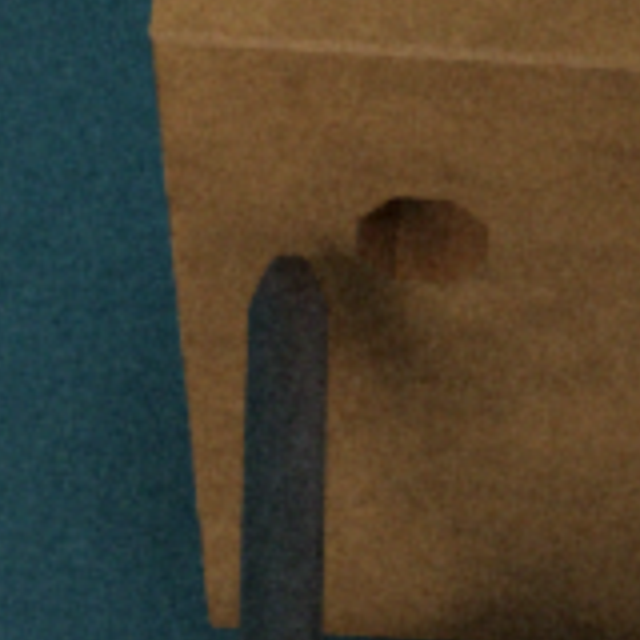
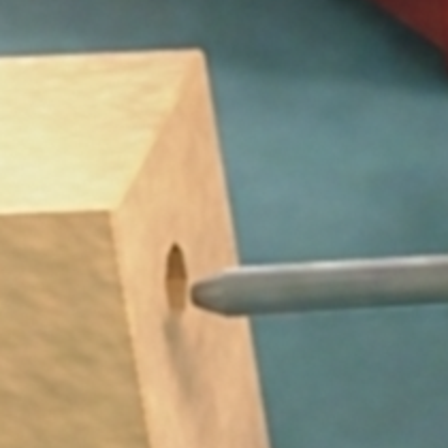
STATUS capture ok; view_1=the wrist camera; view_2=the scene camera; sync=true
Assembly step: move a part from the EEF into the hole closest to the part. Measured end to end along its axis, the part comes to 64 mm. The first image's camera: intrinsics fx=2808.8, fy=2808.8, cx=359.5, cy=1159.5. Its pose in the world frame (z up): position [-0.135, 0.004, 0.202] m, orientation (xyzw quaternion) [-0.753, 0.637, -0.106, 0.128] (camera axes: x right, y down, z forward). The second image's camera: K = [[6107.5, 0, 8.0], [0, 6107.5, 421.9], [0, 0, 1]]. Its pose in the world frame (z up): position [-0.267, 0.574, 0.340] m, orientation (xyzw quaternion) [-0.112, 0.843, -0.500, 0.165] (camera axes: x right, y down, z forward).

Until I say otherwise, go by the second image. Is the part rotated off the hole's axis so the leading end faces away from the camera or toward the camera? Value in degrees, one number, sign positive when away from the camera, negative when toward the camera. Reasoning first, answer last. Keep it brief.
If it were straight, the part would be seen about 74° from end-on
It's seen about 77° from end-on
Its back end leans 77 - 74 = 3° away from the camera, so its leading end points toward the camera
Answer: -3
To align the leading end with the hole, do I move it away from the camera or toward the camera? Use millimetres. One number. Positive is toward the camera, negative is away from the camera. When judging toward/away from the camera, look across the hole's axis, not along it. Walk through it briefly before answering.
The second image: leading end at (191, 295), hole at (176, 282)
The first image: leading end at (289, 263), hole at (422, 240)
Let g be the gap along the axis, d the offset away from the second image's camera, and s the offset downward in the second image
s ≈ 1.5 mm
In the second image it looks 1.6 mm out along the axis: 0.96 g + 0.28 d = 1.6
In the first image it looks -8.2 mm across the axis (right is positive): 0.91 d - 0.42 s = -8.2
Solving: g = 4.1 mm, d = -8.3 mm
Answer: -8.3
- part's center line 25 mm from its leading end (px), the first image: (281, 612)
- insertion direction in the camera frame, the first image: [0.07, -0.94, 0.33]
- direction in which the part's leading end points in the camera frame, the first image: [0.01, -0.94, 0.33]
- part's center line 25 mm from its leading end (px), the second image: (417, 282)
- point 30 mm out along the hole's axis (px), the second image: (441, 274)
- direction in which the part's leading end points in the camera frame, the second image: [-0.96, 0.05, 0.26]
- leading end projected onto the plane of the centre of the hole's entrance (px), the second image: (154, 296)
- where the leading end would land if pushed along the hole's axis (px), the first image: (295, 208)
